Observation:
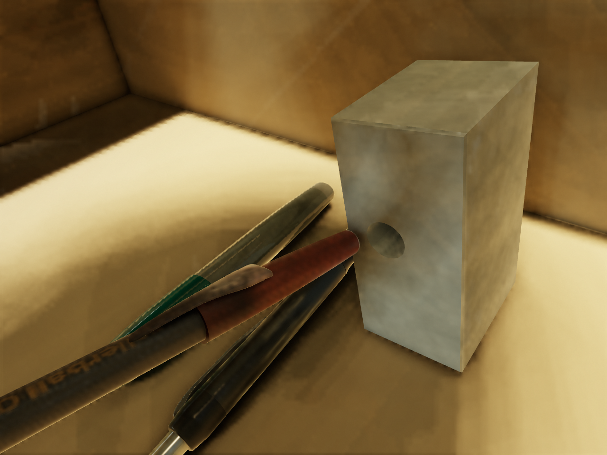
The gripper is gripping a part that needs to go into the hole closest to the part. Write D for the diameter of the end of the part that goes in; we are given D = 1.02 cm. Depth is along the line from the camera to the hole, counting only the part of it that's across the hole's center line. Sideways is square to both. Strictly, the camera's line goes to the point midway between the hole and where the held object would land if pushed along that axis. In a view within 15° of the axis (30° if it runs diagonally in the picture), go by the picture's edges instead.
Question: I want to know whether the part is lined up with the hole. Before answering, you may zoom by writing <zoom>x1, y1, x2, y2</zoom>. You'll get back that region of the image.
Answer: <zoom>270, 140, 440, 310</zoom>
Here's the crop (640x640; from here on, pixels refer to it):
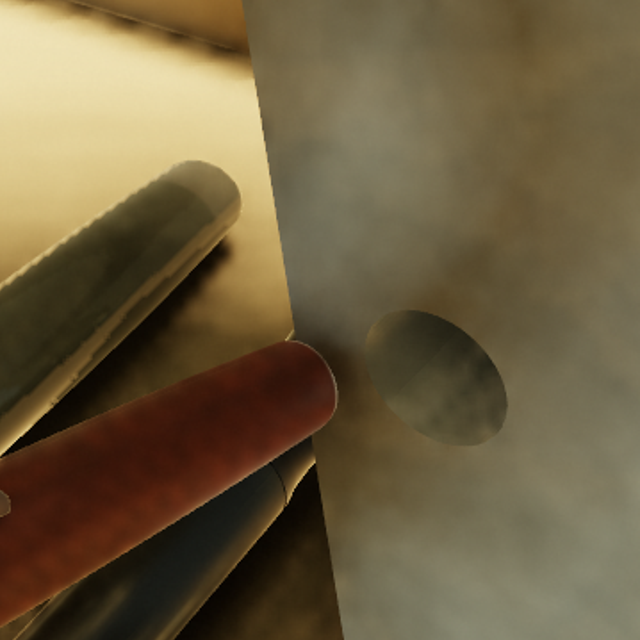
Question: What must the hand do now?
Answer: Swing the part's tail end 12 deg right and 7 deg farther from the camera, pivoting on its leading end. Move the part 7 mm right and 7 mm closer to the camera. Then guide it straight in.
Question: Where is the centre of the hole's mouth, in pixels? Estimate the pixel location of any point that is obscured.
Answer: [434, 379]
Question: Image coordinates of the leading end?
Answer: [304, 382]
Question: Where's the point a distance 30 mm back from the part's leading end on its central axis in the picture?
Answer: [30, 525]
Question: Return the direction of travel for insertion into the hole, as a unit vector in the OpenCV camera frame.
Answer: [0.63, -0.53, 0.57]
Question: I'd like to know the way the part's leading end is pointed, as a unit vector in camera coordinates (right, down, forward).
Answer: [0.71, -0.32, 0.63]
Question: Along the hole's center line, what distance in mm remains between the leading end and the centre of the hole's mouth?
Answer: 4 mm
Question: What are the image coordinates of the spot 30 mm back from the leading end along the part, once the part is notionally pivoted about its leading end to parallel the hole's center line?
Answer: [68, 612]
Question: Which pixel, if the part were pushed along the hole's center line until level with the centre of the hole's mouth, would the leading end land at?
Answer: [330, 356]
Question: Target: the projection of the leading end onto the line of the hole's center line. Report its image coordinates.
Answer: [408, 406]
